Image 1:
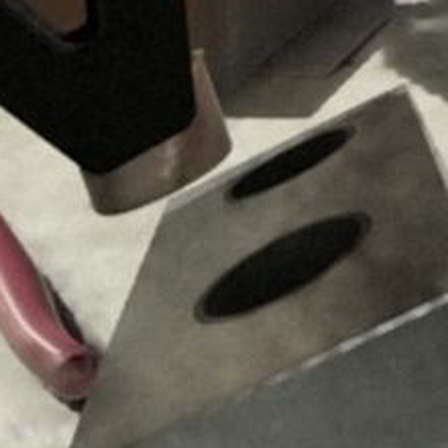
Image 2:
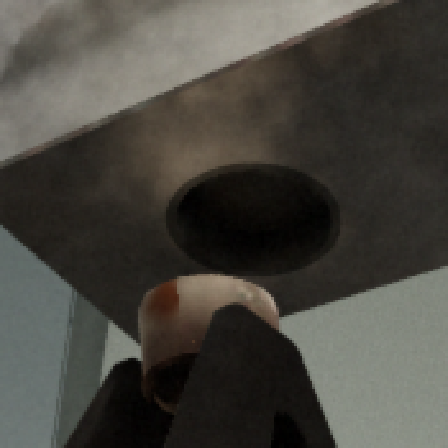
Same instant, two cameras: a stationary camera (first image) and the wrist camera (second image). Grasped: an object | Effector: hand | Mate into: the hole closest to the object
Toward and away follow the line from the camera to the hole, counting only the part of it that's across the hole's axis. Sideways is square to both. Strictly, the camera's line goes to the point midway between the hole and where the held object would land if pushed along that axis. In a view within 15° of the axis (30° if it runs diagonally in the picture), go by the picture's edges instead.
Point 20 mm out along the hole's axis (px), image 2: (259, 333)
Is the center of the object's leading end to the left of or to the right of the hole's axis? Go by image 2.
Left
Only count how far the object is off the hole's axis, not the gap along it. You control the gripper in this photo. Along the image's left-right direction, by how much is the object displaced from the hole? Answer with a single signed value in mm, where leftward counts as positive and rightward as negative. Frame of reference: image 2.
+7.0 mm
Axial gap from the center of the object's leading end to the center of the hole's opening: 18.7 mm
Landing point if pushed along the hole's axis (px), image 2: (207, 206)
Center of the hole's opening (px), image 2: (254, 223)
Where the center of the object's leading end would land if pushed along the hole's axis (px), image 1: (233, 299)
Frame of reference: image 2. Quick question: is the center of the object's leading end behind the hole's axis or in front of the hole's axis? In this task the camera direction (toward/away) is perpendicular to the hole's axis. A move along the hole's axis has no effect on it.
In front
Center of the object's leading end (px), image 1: (165, 180)
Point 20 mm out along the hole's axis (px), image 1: (211, 139)
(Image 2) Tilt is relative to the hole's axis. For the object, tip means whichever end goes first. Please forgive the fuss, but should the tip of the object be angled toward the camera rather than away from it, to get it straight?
No
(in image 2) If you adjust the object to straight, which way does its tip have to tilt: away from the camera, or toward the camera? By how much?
Away from the camera, 4 degrees
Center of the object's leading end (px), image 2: (209, 310)
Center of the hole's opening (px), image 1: (280, 265)
